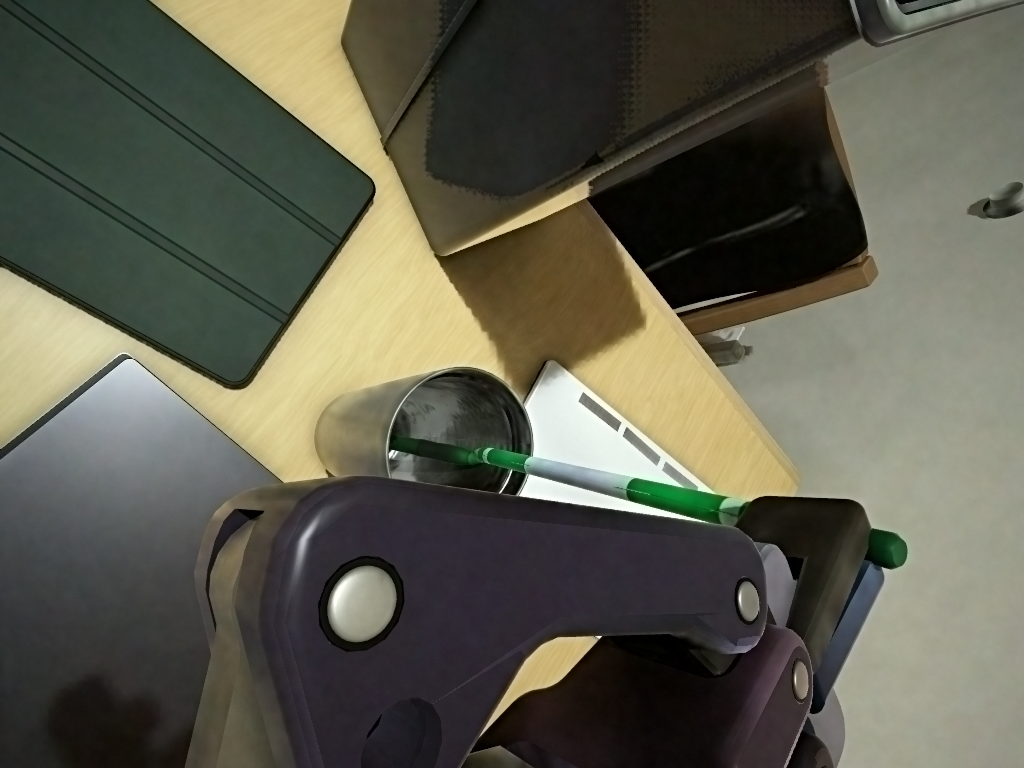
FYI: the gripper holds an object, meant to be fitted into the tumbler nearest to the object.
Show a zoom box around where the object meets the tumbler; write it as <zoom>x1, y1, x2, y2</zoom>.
<zoom>340, 290, 610, 560</zoom>
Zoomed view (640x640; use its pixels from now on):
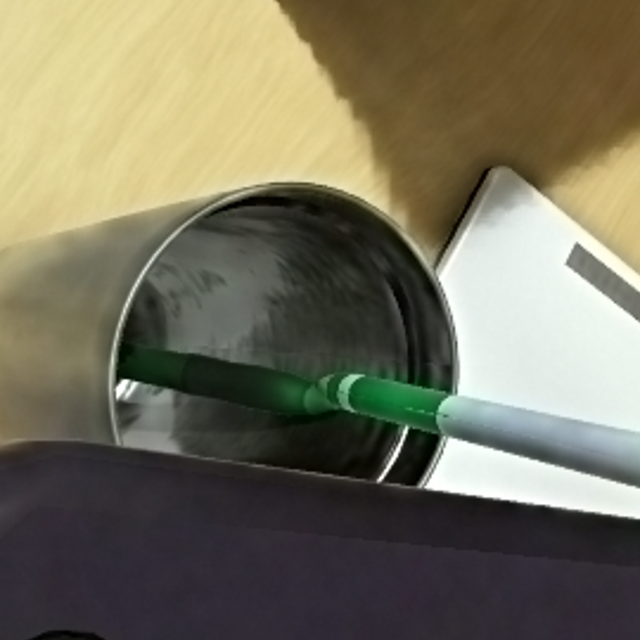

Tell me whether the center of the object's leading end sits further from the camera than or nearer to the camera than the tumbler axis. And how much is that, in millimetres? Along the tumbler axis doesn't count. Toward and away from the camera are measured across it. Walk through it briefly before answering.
Leading end at [318, 384], tumbler at [297, 375]
Gap along the axis ≈ 2.2 mm
Pushed straight in, it lands at [313, 383]
Its miss has a component of 17.0 px further from the camera
Scale that way ≈ 4.36 px/mm
Offset = 17.0 / 4.36 = 3.9 mm
Final answer: 3.9 mm further

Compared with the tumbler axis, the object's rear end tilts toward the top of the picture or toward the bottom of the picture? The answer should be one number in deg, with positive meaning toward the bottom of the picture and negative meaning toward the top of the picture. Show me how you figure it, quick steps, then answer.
Leading end at [318, 384]
50 mm back along its center line: [436, 412]
If it were straight, that would be at [449, 402]
The difference has a component of 11.0 px toward the bottom of the picture
At about 5.91 px/mm, that's 11.0 / 5.91 = 1.9 mm
Its rear end leans asin(1.9 / 50) = 2° that way, so its leading end points toward the top of the picture
Final answer: +2

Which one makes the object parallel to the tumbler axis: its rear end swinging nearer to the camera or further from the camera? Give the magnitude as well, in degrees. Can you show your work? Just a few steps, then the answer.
Leading end at [318, 384]
50 mm back along its center line: [436, 412]
If it were straight, that would be at [449, 402]
The difference has a component of 11.1 px nearer to the camera
At about 4.94 px/mm, that's 11.1 / 4.94 = 2.2 mm
Its rear end leans asin(2.2 / 50) = 3° that way, so its leading end points further from the camera
Final answer: 3° further

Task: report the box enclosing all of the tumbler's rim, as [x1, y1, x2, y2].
[116, 190, 452, 564]

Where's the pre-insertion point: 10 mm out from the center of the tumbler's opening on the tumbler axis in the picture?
[319, 378]

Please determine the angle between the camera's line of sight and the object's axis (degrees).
24

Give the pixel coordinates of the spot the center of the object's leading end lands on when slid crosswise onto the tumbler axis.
[301, 376]
